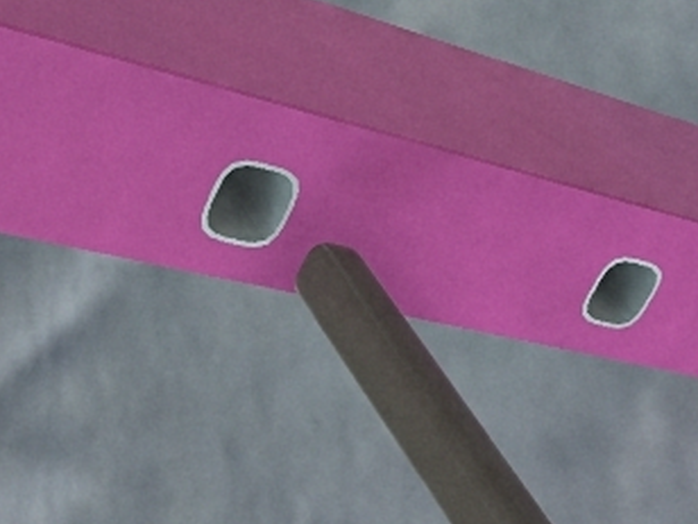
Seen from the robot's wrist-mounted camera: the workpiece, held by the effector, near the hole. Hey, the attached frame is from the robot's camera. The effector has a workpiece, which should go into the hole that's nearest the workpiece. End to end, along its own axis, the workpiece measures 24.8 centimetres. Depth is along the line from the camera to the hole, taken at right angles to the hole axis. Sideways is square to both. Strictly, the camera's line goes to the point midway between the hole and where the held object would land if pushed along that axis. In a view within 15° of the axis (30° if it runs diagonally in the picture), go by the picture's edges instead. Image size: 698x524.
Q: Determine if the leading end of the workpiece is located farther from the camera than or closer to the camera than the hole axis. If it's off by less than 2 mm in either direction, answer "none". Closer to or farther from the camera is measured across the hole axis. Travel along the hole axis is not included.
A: Farther

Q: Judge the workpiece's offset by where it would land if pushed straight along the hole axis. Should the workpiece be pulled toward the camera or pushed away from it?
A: pulled
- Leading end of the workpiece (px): (324, 267)
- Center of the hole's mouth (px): (250, 204)
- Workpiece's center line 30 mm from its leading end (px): (469, 478)
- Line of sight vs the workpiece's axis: 41 deg
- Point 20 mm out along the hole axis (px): (335, 327)
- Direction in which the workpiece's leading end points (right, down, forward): [-0.44, -0.63, 0.64]
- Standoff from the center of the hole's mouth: 0.0081 m
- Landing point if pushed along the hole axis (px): (291, 220)
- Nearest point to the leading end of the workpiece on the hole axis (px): (283, 252)
